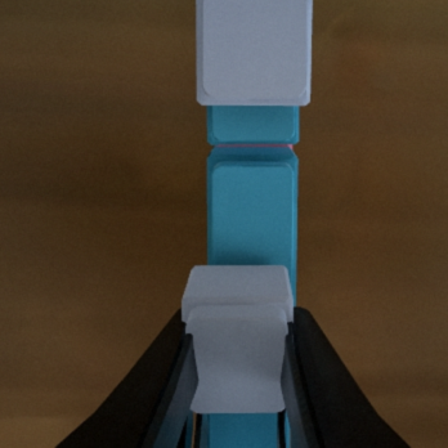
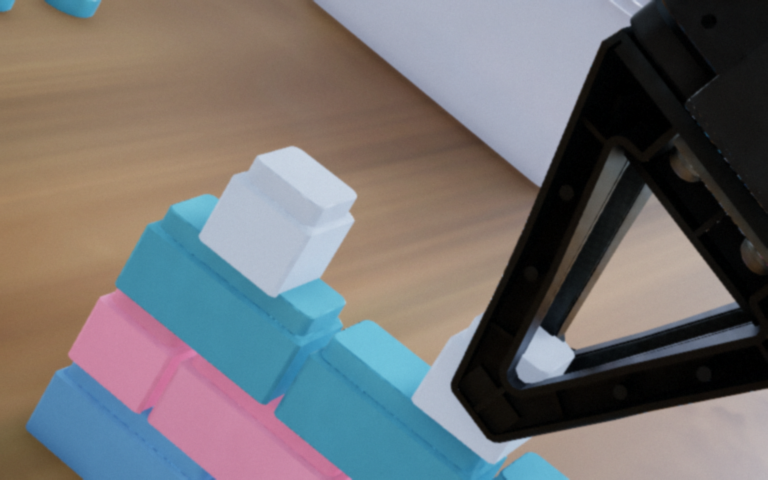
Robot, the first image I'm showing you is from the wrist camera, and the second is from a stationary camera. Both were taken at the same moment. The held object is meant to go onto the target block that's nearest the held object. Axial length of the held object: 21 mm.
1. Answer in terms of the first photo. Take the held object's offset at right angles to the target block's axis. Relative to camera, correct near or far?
Near
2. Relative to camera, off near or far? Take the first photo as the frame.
Far
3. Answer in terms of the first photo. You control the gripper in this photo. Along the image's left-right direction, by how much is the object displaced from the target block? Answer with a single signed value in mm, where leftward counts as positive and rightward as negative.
+2.6 mm
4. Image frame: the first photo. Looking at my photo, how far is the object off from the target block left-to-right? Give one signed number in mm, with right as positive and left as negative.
-2.6 mm
